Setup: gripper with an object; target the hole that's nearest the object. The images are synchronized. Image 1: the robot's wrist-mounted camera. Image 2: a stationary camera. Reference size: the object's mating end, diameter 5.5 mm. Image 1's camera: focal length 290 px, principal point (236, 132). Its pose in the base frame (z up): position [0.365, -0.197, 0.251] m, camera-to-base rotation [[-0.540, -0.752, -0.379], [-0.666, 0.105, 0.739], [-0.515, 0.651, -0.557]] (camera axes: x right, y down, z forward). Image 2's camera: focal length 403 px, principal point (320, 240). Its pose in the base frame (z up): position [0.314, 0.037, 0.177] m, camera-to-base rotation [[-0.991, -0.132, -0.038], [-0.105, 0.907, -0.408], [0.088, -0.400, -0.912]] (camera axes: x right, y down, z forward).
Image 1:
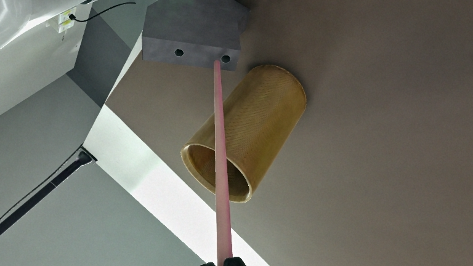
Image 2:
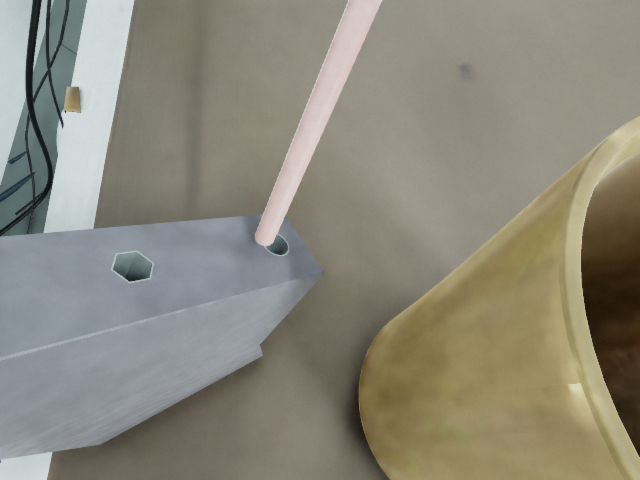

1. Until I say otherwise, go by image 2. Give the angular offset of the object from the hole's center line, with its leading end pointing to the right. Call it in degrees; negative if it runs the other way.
10

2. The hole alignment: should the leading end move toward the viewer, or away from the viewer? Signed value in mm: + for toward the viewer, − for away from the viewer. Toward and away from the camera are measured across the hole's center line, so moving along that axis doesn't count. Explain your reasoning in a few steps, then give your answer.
Image 2: leading end at (262, 242), hole at (275, 243)
Image 1: leading end at (216, 62), hole at (225, 59)
Let g be the gap along the axis, d the offset away from image 2's camera, and s the offset to the right in image 2
s ≈ -3.1 mm
In image 2 it looks -1.7 mm out along the axis: 0.78 g + 0.62 d + 0.01 s = -1.7
In image 1 it looks -8.1 mm across the axis (right is positive): 0.95 d + 0.3 s = -8.1
Solving: g = 3.9 mm, d = -7.5 mm
So: -7.5

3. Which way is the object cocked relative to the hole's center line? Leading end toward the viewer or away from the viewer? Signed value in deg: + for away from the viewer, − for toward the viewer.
-3
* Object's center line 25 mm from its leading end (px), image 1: (217, 77)
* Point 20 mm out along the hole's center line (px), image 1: (227, 74)
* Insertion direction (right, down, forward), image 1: [-0.07, -0.80, 0.59]
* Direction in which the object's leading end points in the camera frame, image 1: [-0.07, -0.68, 0.73]
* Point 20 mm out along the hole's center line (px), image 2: (311, 194)
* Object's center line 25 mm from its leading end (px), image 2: (296, 161)
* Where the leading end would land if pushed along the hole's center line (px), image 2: (256, 251)
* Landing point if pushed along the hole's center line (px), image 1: (216, 59)

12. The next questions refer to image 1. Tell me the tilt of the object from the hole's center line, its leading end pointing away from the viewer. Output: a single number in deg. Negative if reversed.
11

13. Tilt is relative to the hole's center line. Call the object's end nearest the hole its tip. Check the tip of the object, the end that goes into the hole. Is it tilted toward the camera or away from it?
Away from it
